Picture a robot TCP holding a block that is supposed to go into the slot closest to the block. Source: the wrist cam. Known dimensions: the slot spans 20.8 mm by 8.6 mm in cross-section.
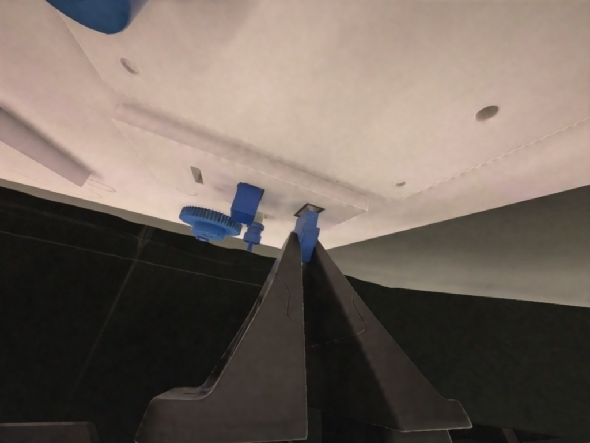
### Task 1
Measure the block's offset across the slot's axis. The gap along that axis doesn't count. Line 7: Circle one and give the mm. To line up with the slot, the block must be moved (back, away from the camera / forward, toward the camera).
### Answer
Back, away from the camera, 4 mm
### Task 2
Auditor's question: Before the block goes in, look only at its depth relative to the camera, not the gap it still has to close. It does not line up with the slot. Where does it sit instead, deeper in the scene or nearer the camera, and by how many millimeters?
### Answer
Nearer the camera, 4 mm
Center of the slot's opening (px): [307, 212]
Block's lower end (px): [306, 216]
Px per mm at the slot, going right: 1.6
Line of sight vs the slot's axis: 67 degrees
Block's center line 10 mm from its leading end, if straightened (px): [304, 232]
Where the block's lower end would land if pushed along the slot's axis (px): [308, 209]
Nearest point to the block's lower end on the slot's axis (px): [306, 219]
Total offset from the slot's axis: 4 mm
